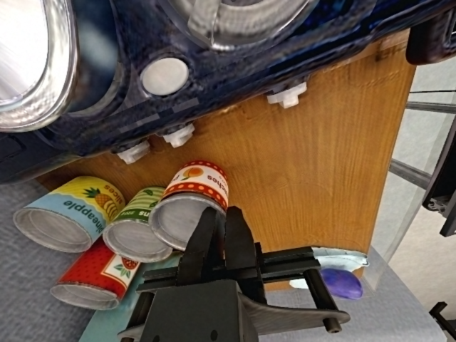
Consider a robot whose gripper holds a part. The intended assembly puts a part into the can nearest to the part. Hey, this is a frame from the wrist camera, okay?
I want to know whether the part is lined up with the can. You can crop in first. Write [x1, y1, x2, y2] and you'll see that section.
[120, 140, 250, 270]
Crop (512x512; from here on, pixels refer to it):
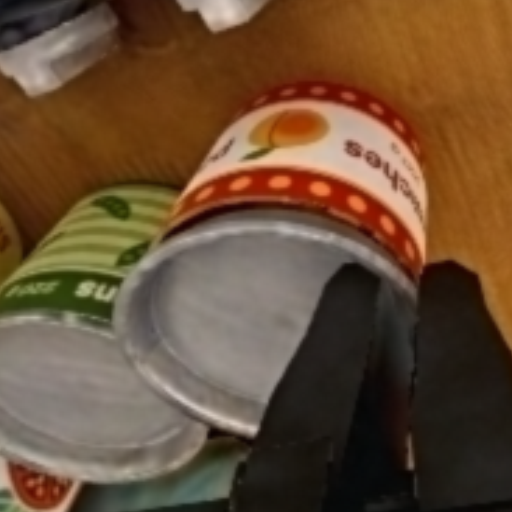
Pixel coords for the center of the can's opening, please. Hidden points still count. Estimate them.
(283, 308)
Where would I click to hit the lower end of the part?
(287, 315)
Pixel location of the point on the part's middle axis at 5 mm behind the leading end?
(282, 334)
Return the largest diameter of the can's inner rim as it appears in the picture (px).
276
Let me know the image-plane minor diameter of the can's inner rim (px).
187
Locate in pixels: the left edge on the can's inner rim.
(145, 274)
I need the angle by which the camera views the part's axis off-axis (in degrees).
50
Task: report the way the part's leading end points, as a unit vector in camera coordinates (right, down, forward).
[0.01, -0.49, 0.87]
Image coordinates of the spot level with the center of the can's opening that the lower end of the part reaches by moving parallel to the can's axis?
(292, 298)
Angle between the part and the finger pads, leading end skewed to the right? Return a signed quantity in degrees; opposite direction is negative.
1
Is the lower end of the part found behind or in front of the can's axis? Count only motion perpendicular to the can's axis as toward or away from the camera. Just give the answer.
In front
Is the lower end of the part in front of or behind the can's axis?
In front
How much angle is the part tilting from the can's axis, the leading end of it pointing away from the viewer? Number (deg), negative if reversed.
0
